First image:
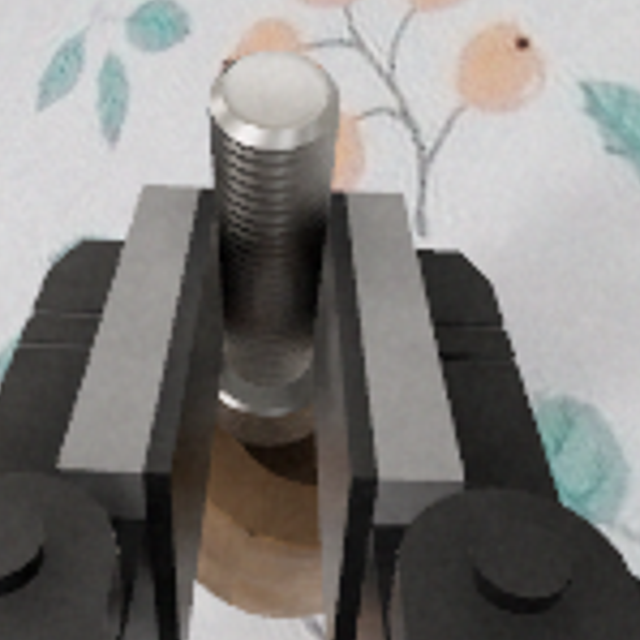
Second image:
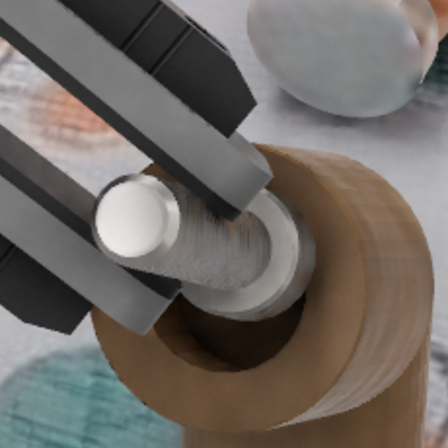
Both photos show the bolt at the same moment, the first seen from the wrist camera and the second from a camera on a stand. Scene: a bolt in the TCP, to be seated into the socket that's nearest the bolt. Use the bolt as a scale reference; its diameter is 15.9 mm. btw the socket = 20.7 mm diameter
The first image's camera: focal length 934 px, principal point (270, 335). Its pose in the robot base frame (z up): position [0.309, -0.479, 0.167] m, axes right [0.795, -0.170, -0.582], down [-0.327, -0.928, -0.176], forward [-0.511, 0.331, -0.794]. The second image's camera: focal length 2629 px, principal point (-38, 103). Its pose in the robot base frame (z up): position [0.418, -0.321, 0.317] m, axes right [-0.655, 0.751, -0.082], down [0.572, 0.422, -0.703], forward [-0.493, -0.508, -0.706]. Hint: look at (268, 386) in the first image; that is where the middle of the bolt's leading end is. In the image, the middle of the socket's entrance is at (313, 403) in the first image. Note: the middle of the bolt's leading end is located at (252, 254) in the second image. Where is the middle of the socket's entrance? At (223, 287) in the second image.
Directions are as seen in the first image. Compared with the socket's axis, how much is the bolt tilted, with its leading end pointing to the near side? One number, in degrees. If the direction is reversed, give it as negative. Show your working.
If it were straight, the bolt would be seen about 27° from end-on
It's seen about 26° from end-on
Its rear end leans 27 - 26 = 1° to the near side, so its leading end points to the far side
Answer: -1
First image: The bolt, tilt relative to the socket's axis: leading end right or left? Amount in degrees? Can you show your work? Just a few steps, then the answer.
Leading end at (268, 386)
30 mm back along its center line: (271, 242)
If it were straight, that would be at (301, 240)
The difference has a component of 28.3 px left
At about 11.04 px/mm, that's 28.3 / 11.04 = 2.6 mm
Its rear end leans asin(2.6 / 30) = 5° that way, so its leading end points right
Answer: right, 5°
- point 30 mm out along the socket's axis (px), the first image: (360, 266)
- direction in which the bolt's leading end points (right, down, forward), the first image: [-0.01, 0.48, 0.88]
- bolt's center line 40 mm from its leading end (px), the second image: (158, 226)
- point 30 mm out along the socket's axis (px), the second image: (141, 291)
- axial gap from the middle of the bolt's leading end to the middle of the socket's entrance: 2.1 mm
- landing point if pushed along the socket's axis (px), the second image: (257, 254)
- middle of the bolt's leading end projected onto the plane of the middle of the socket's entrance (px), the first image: (266, 394)
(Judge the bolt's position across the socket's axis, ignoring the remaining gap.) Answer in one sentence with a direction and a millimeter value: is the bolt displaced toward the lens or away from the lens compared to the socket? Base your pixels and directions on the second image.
It is displaced 4.4 mm toward the lens.
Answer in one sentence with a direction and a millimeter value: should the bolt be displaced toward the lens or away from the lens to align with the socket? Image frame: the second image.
It should be displaced 4.4 mm away from the lens.
